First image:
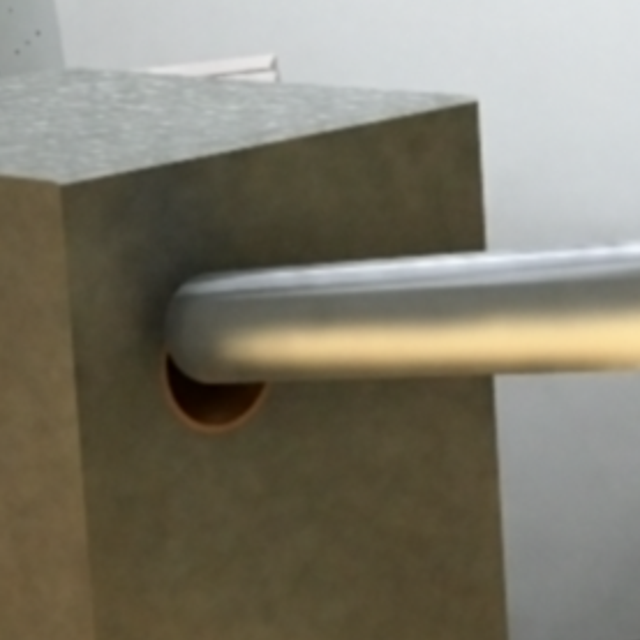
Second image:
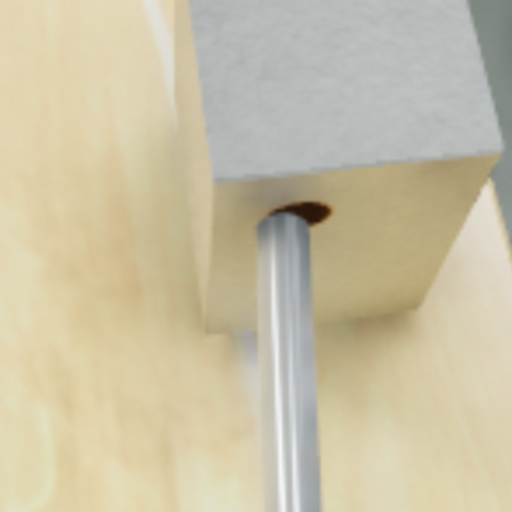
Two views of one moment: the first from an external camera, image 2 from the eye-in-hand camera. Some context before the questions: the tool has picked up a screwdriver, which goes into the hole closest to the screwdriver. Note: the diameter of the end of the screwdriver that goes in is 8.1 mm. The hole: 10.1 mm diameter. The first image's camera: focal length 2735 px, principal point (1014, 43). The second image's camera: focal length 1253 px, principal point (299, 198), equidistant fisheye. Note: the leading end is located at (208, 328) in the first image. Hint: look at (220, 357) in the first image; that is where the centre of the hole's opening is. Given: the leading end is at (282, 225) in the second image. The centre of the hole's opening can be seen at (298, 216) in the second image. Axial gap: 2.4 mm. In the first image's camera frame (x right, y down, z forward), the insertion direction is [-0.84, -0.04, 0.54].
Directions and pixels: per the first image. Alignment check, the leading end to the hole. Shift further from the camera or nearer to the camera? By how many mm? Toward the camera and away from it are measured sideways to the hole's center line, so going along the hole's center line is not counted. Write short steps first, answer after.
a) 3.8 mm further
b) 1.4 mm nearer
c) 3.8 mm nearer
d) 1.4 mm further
The first image: leading end at (208, 328), hole at (220, 357)
The second image: leading end at (282, 225), hole at (298, 216)
Let g be the gap along the axis, d the offset away from the first image's camera, and s the offset downward in the first image
s ≈ -2.0 mm
In the first image it looks -1.2 mm out along the axis: 0.67 g + 0.74 d + 0.01 s = -1.2
In the second image it looks -2.5 mm across the axis (right is positive): 0.89 d - 0.46 s = -2.5
Solving: g = 2.5 mm, d = -3.8 mm
Answer: a
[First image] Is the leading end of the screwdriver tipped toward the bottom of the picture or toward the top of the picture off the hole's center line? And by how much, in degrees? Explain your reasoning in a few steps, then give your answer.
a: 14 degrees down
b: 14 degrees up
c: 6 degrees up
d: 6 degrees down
Leading end at (208, 328)
30 mm back along its center line: (464, 313)
If it were straight, that would be at (517, 372)
The difference has a component of 49.8 px toward the top of the picture
At about 15.33 px/mm, that's 49.8 / 15.33 = 3.2 mm
Its rear end leans asin(3.2 / 30) = 6° that way, so its leading end points toward the bottom of the picture
Answer: d
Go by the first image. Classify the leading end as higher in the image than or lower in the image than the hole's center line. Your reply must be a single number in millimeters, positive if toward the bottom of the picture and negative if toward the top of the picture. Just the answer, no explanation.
-2.0
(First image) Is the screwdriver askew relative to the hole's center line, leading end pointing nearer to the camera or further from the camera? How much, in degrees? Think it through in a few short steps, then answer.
If it were straight, the screwdriver would be seen about 42° from end-on
It's seen about 32° from end-on
Its rear end leans 42 - 32 = 10° nearer to the camera, so its leading end points further from the camera
Answer: further, 10 degrees
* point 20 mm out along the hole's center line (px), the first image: (417, 386)
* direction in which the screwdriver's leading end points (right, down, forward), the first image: [-0.75, 0.10, 0.66]
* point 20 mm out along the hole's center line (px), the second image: (319, 342)
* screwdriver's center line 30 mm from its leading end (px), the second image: (288, 413)
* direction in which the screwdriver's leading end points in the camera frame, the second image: [-0.03, -0.84, 0.54]
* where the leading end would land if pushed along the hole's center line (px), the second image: (280, 210)
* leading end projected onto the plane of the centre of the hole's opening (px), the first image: (185, 324)
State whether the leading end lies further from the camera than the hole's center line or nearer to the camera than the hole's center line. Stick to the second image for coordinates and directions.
nearer
